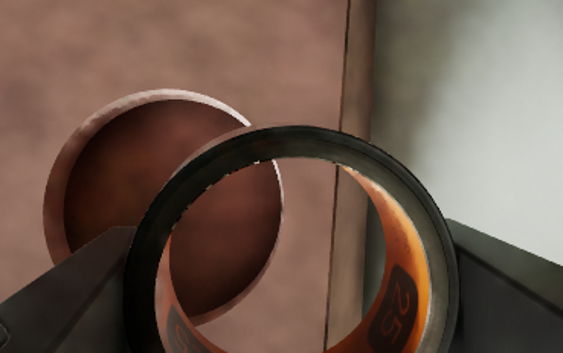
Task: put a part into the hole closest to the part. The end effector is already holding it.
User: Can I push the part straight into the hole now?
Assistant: Not yet. Swing the part's back end 3.9° to the left and 7.4° toward the top of the picture, pivoting on its leading end. Move the part 2.4 cm to the left and 0.8 cm toward the top of the picture. Then guide it straight in.
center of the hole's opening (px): (162, 207)
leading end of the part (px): (277, 255)
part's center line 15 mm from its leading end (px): (287, 276)
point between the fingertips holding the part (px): (272, 253)
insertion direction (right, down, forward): [0.05, 0.13, 0.99]
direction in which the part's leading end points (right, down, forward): [-0.01, 0.00, 1.00]
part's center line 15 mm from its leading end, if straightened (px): (280, 263)
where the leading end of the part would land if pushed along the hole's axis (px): (274, 244)
